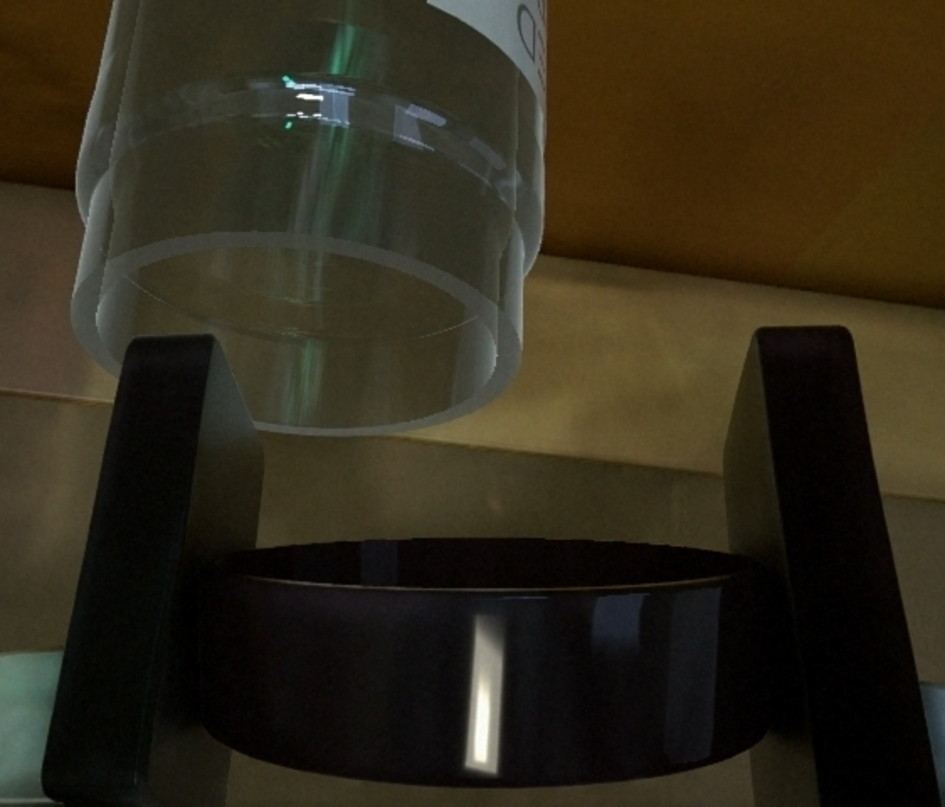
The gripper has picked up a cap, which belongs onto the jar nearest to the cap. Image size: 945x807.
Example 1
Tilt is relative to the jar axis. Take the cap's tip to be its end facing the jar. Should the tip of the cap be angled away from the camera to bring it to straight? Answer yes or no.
yes
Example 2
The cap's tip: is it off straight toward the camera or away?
Toward, by 21°.
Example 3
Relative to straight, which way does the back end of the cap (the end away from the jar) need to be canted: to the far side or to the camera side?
Camera side
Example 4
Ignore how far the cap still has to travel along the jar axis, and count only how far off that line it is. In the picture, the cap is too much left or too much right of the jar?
Too much right
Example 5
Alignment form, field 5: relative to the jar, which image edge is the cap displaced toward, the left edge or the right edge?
Right edge
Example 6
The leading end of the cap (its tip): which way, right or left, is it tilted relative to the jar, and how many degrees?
Left, 4°
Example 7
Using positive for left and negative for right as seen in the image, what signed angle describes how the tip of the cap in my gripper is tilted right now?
4°
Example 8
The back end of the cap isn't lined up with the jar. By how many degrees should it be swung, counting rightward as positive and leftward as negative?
-4°
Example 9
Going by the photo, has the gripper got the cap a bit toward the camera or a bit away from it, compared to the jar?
A bit toward the camera, 1 mm.
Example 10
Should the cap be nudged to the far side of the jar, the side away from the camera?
Yes
